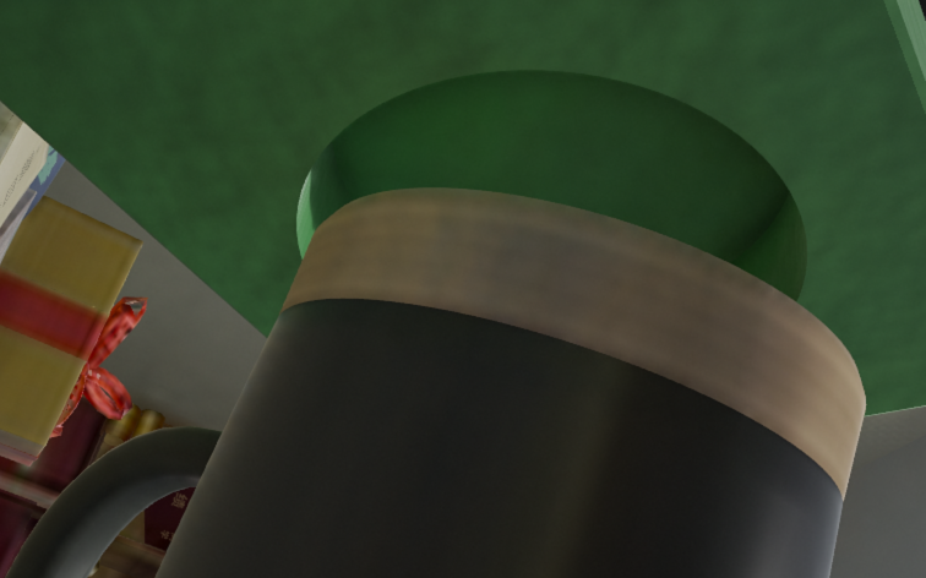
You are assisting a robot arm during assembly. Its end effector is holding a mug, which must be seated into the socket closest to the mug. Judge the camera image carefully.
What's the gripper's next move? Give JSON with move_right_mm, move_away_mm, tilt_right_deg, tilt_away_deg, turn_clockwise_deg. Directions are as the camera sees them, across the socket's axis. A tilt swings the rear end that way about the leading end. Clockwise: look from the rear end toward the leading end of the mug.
{"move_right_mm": -6.3, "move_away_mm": 12.4, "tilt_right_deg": 11, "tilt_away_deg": -18, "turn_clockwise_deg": 0}

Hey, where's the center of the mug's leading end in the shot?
(577,321)

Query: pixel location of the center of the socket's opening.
(541,269)

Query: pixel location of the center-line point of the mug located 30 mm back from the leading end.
(510,526)

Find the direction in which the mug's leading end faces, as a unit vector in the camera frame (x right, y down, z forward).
[0.33, -0.89, 0.33]

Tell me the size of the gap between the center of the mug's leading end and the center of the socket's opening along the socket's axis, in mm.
19.4 mm

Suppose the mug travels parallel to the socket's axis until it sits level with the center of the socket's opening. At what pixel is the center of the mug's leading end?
(588,221)
